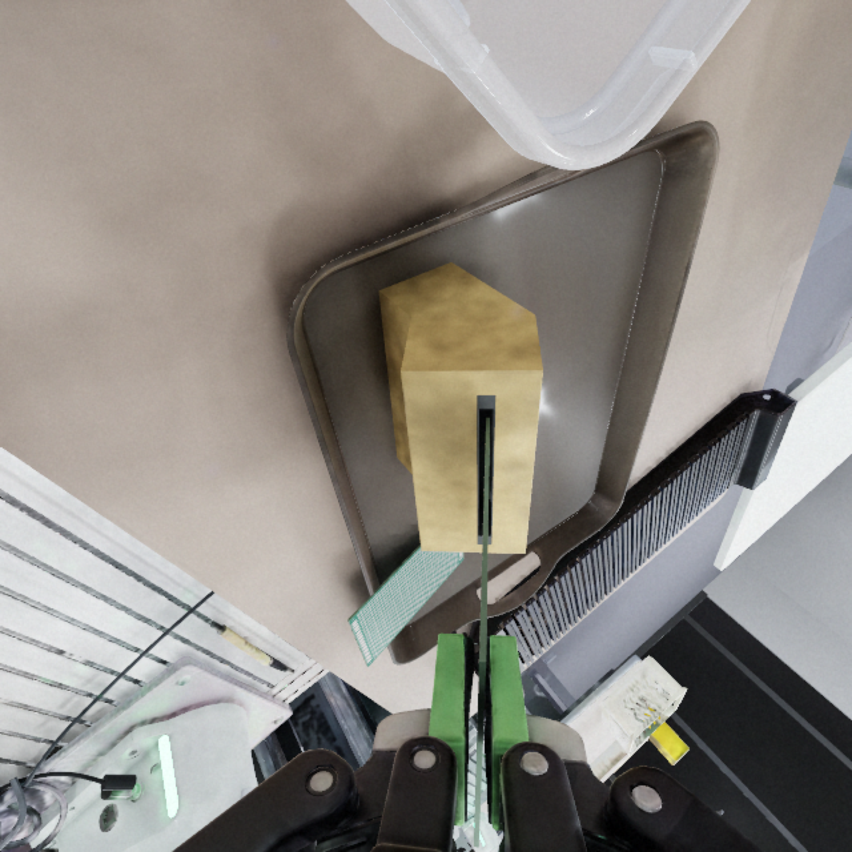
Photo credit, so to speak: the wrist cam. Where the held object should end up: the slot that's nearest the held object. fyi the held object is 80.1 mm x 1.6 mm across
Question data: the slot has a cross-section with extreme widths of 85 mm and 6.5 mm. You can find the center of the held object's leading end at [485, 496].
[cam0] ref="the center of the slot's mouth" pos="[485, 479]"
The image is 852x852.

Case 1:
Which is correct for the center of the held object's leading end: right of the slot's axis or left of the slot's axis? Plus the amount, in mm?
0 mm

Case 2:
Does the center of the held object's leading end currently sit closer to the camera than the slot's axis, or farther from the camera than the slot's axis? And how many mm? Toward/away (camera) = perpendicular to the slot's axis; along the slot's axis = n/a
1 mm farther

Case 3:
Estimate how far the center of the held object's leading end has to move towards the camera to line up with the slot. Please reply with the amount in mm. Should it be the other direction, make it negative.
1

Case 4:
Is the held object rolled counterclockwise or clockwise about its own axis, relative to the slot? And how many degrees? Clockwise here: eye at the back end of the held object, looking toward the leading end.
1 deg clockwise

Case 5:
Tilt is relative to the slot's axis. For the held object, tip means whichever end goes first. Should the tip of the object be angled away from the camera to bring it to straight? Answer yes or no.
no

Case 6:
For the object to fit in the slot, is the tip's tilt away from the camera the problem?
Yes

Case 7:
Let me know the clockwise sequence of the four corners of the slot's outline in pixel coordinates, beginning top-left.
[478, 409], [494, 409], [491, 536], [478, 535]

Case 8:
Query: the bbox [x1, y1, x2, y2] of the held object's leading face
[481, 417, 489, 563]

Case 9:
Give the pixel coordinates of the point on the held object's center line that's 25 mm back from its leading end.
[484, 531]

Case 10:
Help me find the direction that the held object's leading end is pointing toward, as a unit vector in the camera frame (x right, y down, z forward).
[0.11, -0.47, 0.88]

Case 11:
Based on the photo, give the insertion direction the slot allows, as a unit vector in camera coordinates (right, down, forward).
[0.08, -0.66, 0.75]

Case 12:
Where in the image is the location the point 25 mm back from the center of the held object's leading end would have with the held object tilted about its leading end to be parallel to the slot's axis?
[485, 541]

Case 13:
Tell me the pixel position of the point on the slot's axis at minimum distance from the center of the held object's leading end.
[485, 494]

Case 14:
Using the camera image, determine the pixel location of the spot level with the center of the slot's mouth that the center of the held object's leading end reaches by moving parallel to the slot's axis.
[485, 480]
